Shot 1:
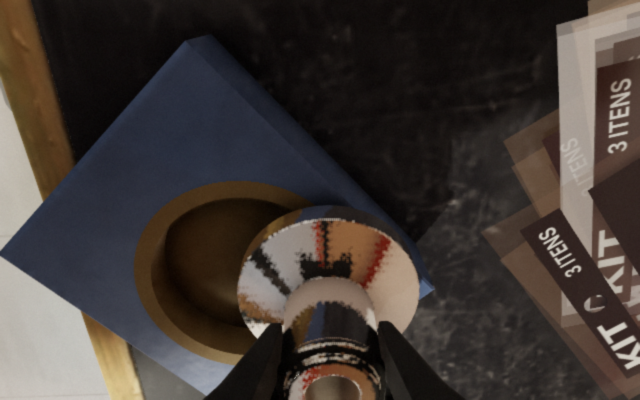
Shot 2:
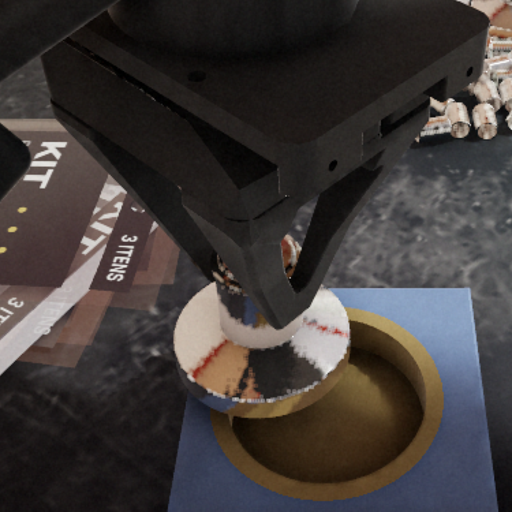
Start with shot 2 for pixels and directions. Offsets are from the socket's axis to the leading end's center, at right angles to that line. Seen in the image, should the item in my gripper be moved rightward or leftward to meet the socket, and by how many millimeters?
Rightward, 19.0 mm
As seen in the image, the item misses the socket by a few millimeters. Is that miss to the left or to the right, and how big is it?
To the left, 19.0 mm
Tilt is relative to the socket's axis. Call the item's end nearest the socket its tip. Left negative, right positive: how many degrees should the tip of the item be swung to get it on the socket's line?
2°
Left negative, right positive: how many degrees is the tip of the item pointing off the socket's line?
-2°
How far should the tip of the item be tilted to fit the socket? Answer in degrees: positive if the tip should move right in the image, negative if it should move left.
+2°
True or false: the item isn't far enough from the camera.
False
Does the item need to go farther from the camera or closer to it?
Closer to the camera, by 19.1 mm.
